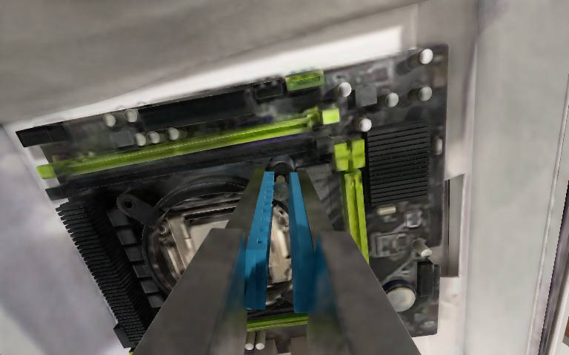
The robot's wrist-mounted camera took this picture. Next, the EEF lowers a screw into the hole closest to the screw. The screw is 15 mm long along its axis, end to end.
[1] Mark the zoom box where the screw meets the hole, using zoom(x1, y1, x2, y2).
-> zoom(220, 140, 320, 240)
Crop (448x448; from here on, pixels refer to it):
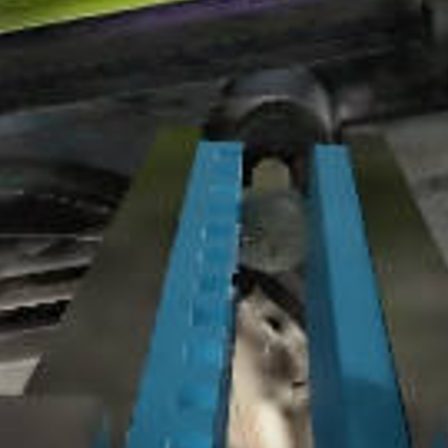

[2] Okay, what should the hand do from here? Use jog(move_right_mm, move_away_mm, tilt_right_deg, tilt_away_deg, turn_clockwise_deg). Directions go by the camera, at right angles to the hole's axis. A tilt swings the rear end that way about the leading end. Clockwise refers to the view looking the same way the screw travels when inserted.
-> jog(1.0, -0.6, -1, -4, 0)
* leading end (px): [271, 174]
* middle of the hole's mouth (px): [280, 167]
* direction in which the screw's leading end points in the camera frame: [-0.01, -0.37, 0.93]
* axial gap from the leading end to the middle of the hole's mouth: 1 mm
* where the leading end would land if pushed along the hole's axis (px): [271, 171]
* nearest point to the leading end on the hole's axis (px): [280, 170]
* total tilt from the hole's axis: 4°
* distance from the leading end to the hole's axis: 1 mm
